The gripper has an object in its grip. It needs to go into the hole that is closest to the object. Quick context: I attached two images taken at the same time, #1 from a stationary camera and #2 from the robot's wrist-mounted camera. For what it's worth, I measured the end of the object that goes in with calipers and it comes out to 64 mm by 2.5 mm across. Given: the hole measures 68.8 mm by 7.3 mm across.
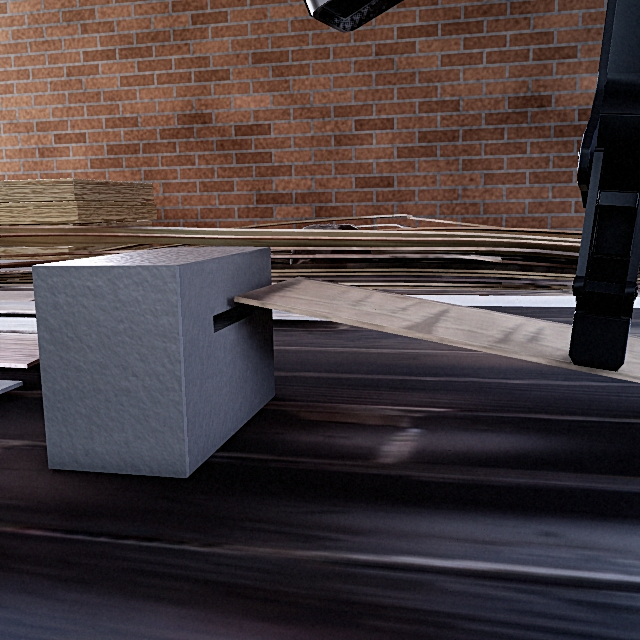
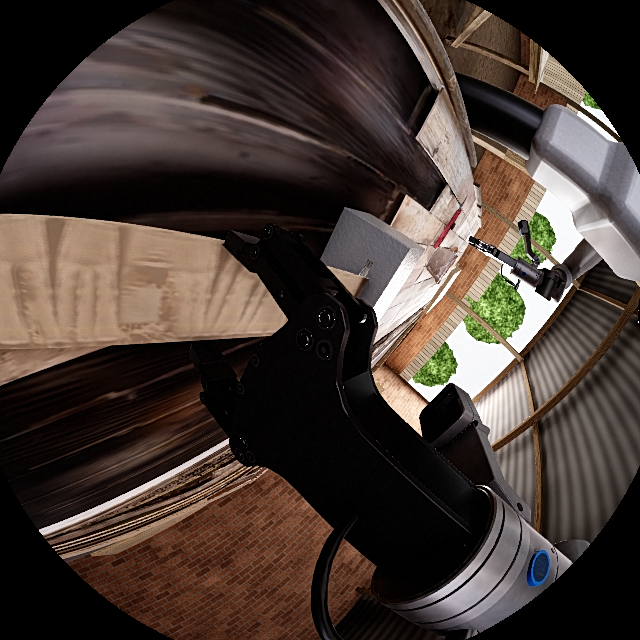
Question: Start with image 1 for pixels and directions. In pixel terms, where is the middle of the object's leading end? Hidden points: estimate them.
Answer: [269, 287]
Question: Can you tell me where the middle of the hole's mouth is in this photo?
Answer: [240, 312]
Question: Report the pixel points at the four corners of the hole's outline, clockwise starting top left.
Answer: [213, 316], [262, 295], [262, 309], [213, 333]
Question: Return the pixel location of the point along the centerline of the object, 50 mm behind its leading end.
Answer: [368, 306]
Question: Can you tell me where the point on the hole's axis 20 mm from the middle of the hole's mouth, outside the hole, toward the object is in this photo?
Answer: [282, 313]
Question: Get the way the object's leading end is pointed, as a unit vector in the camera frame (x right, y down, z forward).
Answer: [-0.91, -0.18, 0.38]
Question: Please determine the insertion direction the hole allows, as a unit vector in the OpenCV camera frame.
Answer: [-0.98, -0.02, 0.22]
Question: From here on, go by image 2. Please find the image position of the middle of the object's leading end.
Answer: [352, 305]
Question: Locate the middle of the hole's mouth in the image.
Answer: [355, 288]
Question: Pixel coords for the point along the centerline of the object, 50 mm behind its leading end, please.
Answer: [321, 302]
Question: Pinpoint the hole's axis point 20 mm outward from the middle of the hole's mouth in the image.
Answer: [344, 291]
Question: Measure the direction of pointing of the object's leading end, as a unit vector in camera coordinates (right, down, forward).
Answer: [0.61, -0.01, 0.79]
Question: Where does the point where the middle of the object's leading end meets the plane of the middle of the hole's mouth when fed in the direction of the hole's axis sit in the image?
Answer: [357, 303]
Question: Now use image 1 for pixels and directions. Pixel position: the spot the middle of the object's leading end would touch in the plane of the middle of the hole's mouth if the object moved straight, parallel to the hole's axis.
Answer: [247, 287]
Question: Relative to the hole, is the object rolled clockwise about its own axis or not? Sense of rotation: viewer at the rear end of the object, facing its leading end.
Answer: No
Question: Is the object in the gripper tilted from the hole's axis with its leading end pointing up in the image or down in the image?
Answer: Up
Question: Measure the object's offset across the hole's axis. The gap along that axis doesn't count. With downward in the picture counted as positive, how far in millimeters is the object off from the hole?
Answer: -12 mm
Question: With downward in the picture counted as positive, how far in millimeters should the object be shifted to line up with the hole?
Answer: +12 mm
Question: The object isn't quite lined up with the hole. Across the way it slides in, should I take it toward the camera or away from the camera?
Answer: toward
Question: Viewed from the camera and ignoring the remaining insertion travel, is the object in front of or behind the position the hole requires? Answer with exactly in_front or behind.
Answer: behind
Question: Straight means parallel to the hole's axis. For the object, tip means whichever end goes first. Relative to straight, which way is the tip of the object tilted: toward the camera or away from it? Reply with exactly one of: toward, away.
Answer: away
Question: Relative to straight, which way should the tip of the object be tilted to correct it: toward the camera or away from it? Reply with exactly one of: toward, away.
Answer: toward
